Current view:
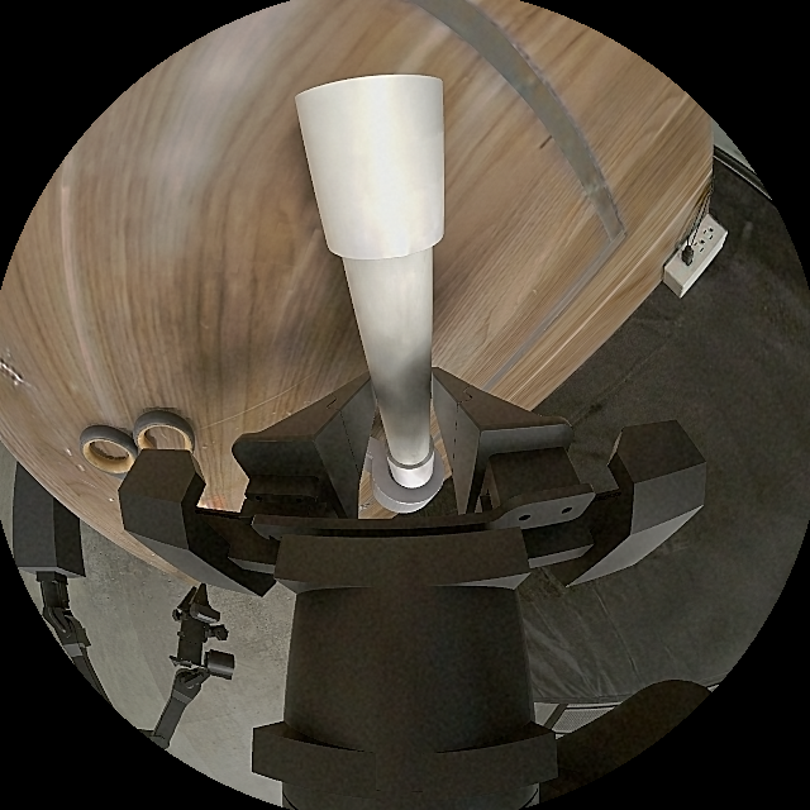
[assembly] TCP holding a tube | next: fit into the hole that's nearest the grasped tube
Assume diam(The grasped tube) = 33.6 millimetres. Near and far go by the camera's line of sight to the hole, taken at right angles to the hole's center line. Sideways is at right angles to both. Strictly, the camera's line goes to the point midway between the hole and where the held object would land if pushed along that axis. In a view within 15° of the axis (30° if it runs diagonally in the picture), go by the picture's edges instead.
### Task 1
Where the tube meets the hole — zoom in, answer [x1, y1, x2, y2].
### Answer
[370, 360, 520, 510]
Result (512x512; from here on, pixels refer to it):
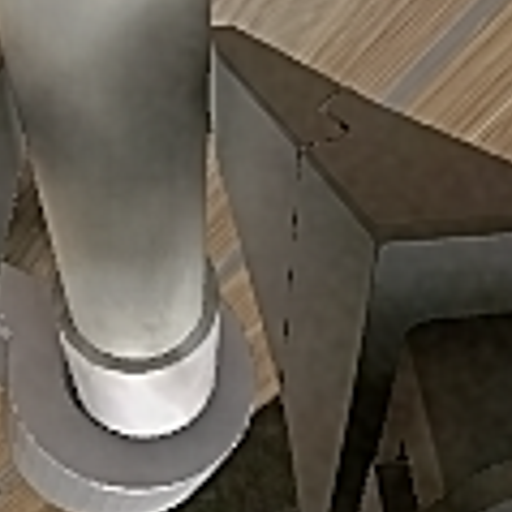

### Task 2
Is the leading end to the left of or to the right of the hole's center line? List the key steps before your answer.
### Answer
Leading end at (144, 369), hole at (133, 367)
Gap along the axis ≈ 3.5 mm
Pushed straight in, it lands at (142, 374)
Its miss has a component of 10.8 px to the right
Scale that way ≈ 4.11 px/mm
Offset = 10.8 / 4.11 = 2.6 mm
So: Right

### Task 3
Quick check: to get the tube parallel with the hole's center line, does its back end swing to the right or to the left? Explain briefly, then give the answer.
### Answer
Leading end at (144, 369)
50 mm back along its center line: (134, 282)
If it were straight, that would be at (186, 283)
The difference has a component of 47.7 px to the left
At about 5.15 px/mm, that's 47.7 / 5.15 = 9.3 mm
Its back end leans asin(9.3 / 50) = 11° that way, so its leading end points to the right
So: Right

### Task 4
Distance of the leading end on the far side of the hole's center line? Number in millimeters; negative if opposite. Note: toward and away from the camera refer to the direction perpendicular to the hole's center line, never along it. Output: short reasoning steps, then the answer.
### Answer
Leading end at (144, 369), hole at (133, 367)
Gap along the axis ≈ 3.5 mm
Pushed straight in, it lands at (142, 374)
Its miss has a component of 2.6 px nearer to the camera
Scale that way ≈ 3.81 px/mm
Offset = 2.6 / 3.81 = 0.7 mm
So: -0.7
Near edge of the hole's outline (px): (104, 429)
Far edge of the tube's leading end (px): (171, 310)
